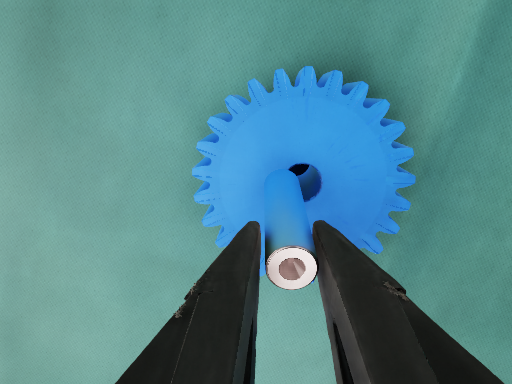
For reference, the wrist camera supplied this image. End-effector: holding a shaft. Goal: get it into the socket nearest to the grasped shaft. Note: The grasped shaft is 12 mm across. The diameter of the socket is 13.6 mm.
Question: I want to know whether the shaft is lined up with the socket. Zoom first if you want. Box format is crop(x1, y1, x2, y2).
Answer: crop(220, 140, 350, 270)
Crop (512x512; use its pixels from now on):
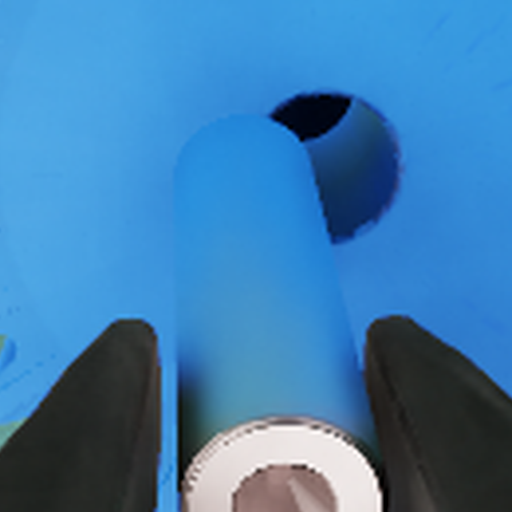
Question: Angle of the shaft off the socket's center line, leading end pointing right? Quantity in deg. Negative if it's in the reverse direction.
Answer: -2
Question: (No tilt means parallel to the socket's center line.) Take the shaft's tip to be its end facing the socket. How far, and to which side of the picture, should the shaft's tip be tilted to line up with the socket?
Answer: 2° to the right
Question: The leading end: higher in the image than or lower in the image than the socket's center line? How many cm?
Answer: 0.12 cm higher
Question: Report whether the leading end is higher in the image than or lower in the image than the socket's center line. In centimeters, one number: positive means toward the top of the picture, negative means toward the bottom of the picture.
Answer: +0.12
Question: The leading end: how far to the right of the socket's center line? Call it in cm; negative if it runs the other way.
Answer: -0.77
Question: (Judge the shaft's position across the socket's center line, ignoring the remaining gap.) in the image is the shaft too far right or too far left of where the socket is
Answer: too far left
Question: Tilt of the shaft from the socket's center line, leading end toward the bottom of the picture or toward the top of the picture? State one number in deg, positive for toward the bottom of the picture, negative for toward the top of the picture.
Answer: -9
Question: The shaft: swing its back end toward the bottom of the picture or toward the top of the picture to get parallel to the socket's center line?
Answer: Up
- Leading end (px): [242, 177]
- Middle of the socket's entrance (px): [324, 168]
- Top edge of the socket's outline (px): [326, 95]
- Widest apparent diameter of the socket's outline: 148 px
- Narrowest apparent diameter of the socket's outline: 142 px
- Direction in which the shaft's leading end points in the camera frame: [0.01, -0.39, 0.92]
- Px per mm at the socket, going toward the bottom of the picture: 10.6
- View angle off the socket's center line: 13°
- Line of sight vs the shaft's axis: 22°
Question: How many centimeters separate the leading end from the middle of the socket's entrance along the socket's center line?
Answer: Can't tell exactly when looking along the axis: about 0.30 to 1.80 cm. A look from the side would help.
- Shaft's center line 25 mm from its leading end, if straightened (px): [249, 258]
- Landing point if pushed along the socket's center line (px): [240, 154]
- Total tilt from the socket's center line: 9°
